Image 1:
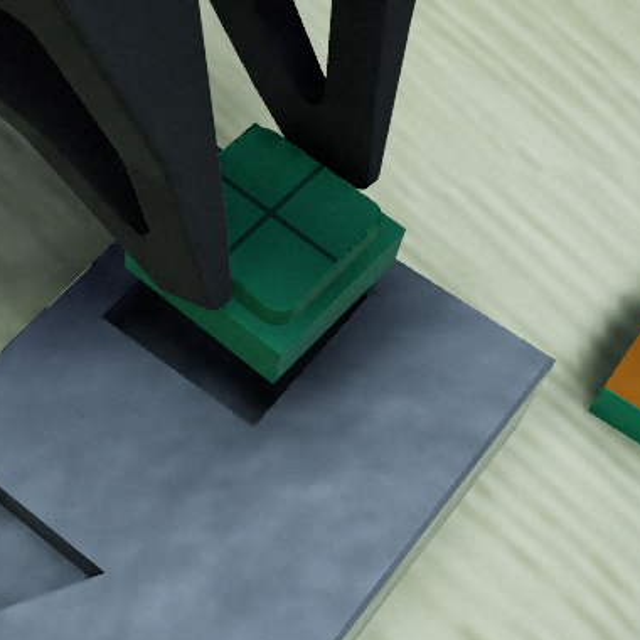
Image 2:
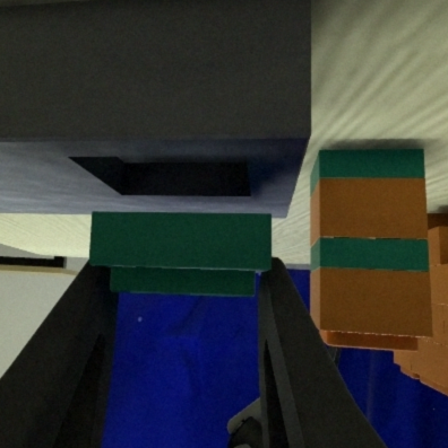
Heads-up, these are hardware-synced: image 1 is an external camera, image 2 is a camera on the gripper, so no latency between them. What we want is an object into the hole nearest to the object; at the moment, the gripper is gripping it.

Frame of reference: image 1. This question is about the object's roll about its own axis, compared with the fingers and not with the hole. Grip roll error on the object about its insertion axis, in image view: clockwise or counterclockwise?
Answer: counterclockwise
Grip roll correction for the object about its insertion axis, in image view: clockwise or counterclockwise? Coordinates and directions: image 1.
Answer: clockwise
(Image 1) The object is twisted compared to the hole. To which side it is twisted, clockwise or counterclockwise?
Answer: Clockwise
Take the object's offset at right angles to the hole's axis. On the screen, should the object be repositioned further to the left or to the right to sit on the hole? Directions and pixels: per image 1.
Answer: It should be repositioned further to the left.
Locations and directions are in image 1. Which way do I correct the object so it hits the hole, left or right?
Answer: left
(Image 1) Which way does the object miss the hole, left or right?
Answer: right
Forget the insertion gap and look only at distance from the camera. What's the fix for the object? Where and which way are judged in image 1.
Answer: Move it toward the camera.
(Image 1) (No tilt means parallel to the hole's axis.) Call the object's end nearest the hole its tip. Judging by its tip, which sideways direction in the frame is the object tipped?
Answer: Left
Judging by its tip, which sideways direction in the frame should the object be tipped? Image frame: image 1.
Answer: Right
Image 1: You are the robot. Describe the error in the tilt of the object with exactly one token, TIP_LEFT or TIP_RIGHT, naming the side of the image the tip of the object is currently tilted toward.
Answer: TIP_LEFT
